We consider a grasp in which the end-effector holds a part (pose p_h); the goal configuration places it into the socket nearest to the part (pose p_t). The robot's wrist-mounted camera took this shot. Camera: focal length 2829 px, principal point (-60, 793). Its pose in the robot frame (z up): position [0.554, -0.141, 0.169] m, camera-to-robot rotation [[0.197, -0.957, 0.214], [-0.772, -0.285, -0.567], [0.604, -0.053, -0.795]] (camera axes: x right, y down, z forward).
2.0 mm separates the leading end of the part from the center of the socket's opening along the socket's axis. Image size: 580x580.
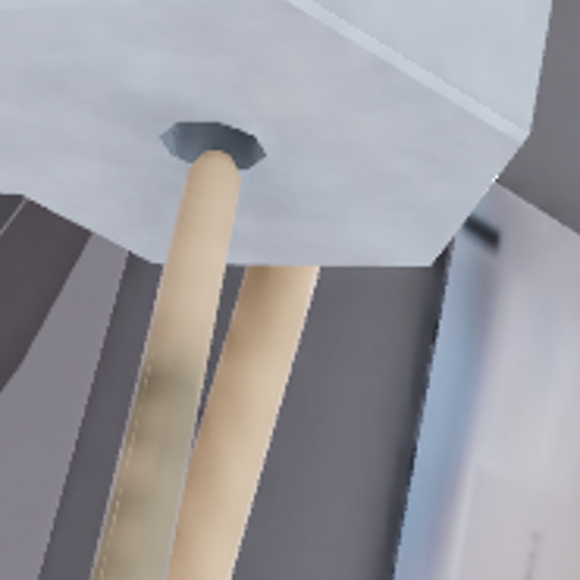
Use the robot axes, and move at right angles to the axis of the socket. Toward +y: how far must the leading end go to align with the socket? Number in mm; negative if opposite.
-1
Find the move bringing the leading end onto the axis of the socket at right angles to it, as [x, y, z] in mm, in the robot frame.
[0.0, -1.2, -2.1]
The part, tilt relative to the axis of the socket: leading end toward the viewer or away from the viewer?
Away
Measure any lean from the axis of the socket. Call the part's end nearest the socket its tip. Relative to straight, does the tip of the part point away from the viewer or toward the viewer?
away
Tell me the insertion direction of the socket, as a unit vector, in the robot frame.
[1.00, 0.00, 0.00]
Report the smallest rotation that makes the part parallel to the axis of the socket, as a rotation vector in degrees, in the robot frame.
[0, -6, 6]
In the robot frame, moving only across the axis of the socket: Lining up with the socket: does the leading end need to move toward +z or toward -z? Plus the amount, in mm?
-z, 2 mm
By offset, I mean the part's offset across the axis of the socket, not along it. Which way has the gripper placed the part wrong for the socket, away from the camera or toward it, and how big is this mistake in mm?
Toward the camera, 2 mm.
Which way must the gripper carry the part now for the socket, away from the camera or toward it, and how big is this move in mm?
Away from the camera, 2 mm.
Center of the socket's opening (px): (213, 146)
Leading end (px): (217, 160)
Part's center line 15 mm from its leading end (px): (169, 383)
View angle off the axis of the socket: 64°
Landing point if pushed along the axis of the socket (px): (223, 129)
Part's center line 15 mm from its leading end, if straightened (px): (170, 400)
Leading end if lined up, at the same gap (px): (207, 177)
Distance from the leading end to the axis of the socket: 2 mm
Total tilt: 8°
